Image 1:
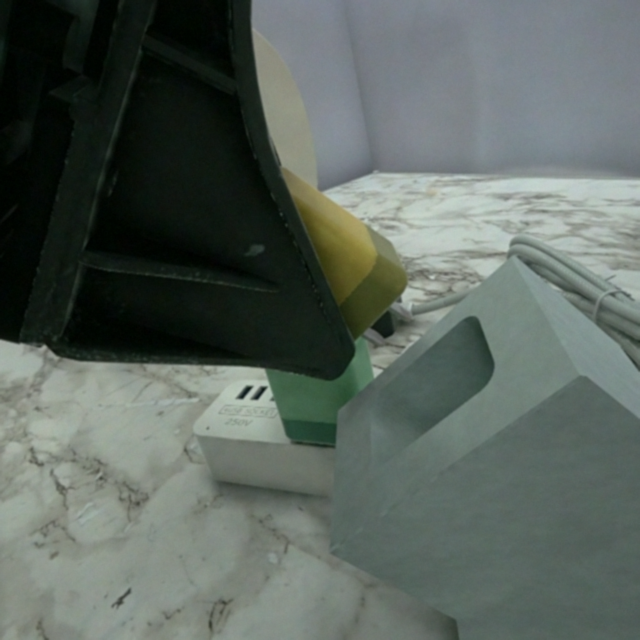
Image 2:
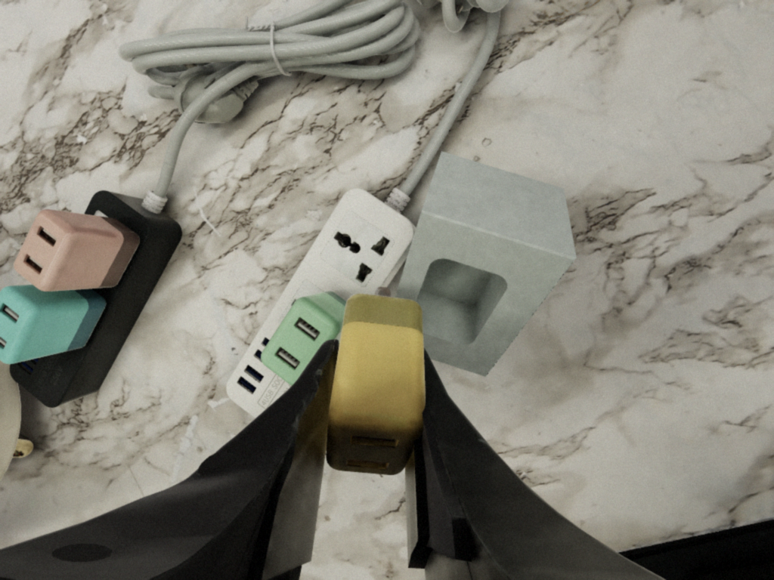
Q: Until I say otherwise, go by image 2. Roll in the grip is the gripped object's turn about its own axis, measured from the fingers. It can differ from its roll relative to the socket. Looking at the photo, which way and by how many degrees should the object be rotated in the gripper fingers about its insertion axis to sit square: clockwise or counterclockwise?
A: counterclockwise, 5.9°
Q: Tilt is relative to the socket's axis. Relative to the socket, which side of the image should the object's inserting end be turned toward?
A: Right
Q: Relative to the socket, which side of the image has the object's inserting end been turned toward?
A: Left
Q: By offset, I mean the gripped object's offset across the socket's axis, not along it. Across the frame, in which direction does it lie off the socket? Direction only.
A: left
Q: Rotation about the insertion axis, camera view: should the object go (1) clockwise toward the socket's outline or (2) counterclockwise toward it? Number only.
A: 1
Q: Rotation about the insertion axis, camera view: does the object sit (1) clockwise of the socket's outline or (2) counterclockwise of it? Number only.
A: 2
